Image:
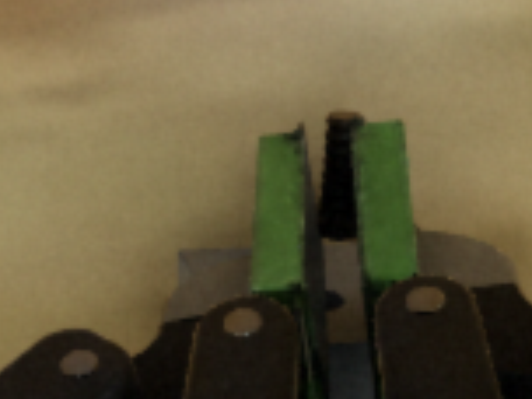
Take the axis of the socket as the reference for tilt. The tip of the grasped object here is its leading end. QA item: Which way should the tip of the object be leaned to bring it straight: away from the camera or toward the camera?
The tip should be leaned 6.7° toward the camera.
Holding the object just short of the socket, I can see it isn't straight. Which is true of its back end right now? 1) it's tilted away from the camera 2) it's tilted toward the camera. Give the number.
2
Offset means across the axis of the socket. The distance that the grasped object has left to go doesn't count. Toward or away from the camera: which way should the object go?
Away from the camera
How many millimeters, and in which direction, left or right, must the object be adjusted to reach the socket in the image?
4 mm, left
